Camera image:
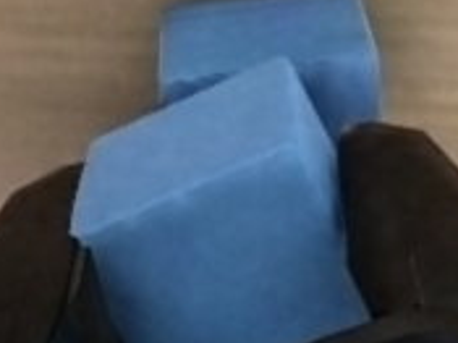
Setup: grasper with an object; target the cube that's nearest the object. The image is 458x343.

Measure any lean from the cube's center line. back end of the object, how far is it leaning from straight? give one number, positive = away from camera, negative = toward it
-3°
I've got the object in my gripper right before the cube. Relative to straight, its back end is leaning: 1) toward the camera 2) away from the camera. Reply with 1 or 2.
1
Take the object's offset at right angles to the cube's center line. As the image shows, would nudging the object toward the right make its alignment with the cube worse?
No
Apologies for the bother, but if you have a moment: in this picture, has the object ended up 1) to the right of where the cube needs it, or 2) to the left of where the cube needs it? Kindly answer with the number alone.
2
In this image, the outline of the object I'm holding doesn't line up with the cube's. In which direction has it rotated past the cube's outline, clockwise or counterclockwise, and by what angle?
Counterclockwise, 21°.
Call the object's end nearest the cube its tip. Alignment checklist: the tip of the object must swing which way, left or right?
left
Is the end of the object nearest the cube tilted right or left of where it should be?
right
